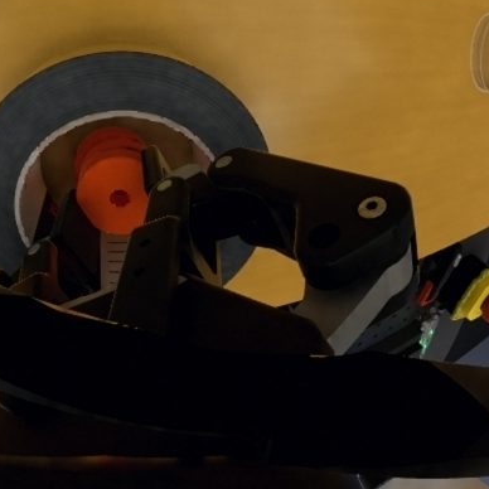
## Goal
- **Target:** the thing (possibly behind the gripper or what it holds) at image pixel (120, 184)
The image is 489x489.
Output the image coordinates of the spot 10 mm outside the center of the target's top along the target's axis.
[121, 195]
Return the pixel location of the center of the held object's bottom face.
[120, 187]
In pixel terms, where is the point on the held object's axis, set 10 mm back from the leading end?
[120, 198]
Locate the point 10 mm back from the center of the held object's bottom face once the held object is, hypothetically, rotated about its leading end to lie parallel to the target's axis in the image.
[121, 198]
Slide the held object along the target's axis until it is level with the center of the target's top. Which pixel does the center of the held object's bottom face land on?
[120, 184]
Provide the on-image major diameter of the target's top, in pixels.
82 px
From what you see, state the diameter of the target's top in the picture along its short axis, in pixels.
73 px
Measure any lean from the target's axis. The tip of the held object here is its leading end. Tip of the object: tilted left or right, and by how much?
Right by 3°
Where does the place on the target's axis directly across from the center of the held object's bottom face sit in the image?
[120, 187]
